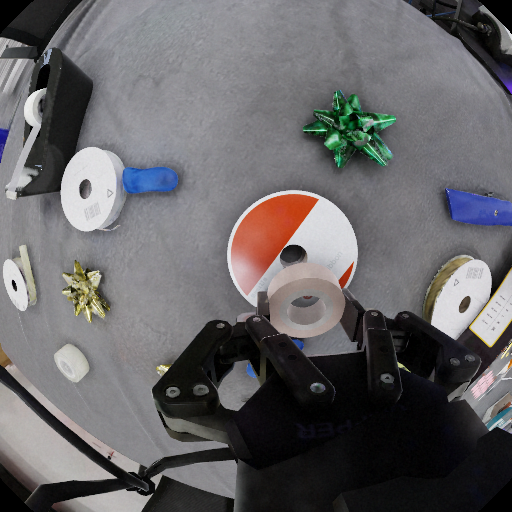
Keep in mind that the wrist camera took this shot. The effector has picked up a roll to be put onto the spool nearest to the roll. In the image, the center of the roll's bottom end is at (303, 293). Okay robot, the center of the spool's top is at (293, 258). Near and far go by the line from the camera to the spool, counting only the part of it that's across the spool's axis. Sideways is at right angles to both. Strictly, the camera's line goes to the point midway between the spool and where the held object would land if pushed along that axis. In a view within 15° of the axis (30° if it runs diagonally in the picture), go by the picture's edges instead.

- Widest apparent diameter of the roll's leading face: 72 px
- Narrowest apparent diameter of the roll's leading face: 57 px
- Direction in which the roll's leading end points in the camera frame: [0.07, -0.47, 0.88]
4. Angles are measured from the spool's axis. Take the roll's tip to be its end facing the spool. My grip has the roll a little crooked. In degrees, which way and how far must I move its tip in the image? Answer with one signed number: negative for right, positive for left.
5°
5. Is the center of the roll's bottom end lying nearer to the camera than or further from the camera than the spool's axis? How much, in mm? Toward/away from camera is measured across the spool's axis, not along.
25 mm further
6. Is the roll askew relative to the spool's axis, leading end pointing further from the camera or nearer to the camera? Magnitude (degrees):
14° nearer
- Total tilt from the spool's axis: 14°
